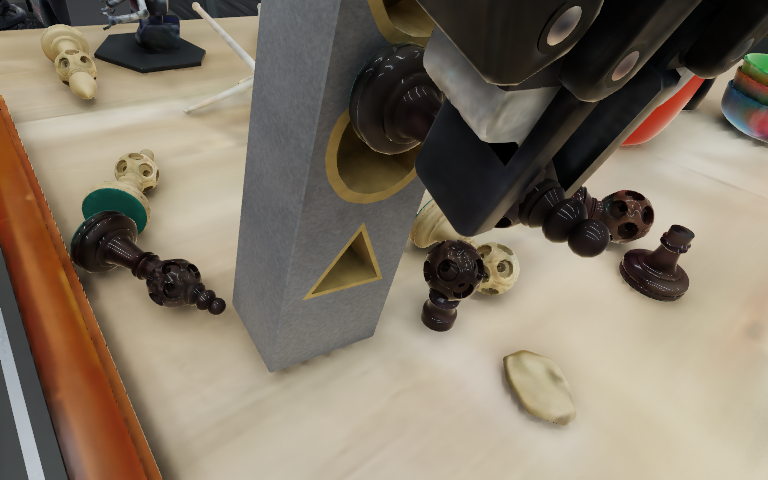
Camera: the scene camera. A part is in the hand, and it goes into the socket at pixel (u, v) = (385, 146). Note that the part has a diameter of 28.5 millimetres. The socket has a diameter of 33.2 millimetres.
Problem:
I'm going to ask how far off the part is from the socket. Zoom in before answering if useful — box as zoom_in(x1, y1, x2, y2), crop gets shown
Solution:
zoom_in(270, 0, 660, 390)
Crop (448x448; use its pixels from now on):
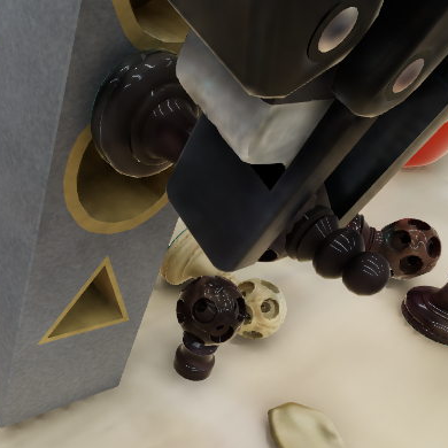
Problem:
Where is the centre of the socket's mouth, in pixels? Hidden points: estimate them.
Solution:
[132, 168]
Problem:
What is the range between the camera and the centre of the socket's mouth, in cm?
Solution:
13.9 cm
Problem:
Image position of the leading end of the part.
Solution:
[140, 108]
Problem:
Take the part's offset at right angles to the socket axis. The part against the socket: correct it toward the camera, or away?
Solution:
away
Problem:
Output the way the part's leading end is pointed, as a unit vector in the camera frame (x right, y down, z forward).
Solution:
[-0.55, -0.61, 0.58]
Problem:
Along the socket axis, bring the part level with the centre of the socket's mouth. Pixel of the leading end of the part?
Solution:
[135, 104]
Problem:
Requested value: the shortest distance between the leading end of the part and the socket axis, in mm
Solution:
17 mm
